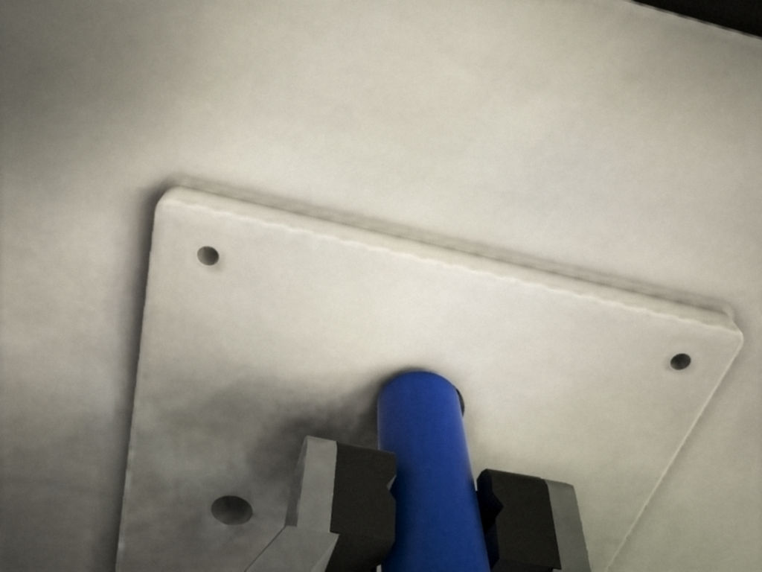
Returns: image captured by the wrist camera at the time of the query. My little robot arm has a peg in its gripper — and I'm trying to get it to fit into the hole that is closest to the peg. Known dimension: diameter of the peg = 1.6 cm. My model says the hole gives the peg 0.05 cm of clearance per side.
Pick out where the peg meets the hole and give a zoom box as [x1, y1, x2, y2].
[220, 232, 560, 572]
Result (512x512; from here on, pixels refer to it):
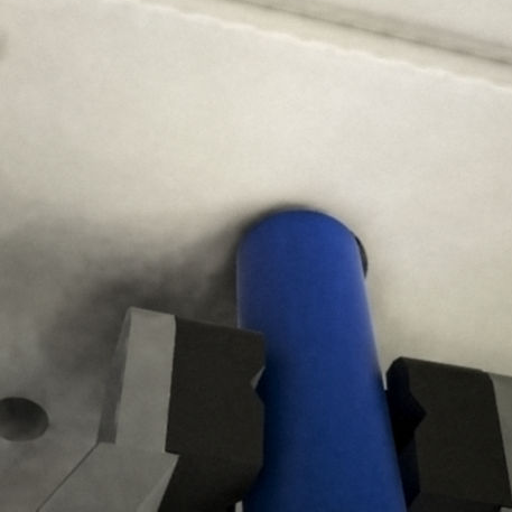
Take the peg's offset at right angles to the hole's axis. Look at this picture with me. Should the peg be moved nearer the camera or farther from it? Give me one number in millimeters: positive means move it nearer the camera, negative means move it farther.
-3.0 mm
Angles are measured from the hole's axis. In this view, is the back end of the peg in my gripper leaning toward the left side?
No
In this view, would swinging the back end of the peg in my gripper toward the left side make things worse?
No
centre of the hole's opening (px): x=301, y=268
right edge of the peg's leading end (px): x=359, y=253
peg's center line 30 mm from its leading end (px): x=316, y=435
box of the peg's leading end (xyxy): [236, 208, 359, 305]
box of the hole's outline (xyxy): [236, 215, 366, 316]
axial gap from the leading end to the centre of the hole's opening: 1.6 mm
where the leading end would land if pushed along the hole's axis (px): x=297, y=250
